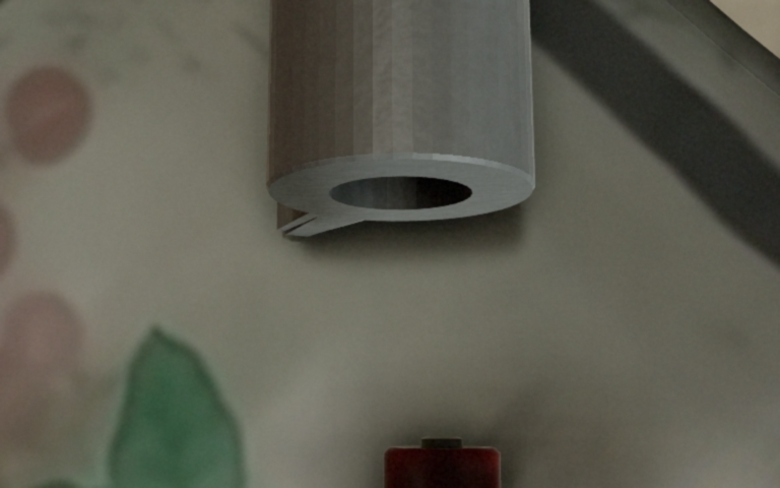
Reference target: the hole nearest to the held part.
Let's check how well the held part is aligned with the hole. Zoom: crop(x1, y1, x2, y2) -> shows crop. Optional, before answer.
crop(220, 28, 680, 488)
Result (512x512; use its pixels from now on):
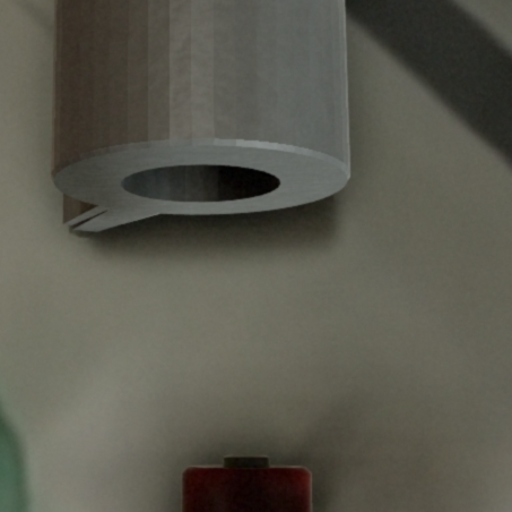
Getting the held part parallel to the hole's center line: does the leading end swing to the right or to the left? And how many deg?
0°
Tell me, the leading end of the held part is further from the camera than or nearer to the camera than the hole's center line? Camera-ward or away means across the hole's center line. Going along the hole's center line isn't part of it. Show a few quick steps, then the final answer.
Leading end at [246, 455], hole at [200, 184]
Gap along the axis ≈ 29.9 mm
Pushed straight in, it lands at [242, 187]
Its miss has a component of 3.1 px further from the camera
Scale that way ≈ 2.04 px/mm
Offset = 3.1 / 2.04 = 1.5 mm
Final answer: Further
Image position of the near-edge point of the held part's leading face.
[247, 456]
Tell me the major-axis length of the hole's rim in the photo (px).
159
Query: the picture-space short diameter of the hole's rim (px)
37
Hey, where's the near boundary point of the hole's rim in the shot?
[198, 164]
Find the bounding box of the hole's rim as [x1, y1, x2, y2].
[120, 164, 280, 201]
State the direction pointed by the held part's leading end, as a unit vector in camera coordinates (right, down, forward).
[0.00, -0.98, 0.18]
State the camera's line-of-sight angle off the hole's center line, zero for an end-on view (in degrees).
77
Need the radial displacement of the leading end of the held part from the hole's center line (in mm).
5.0
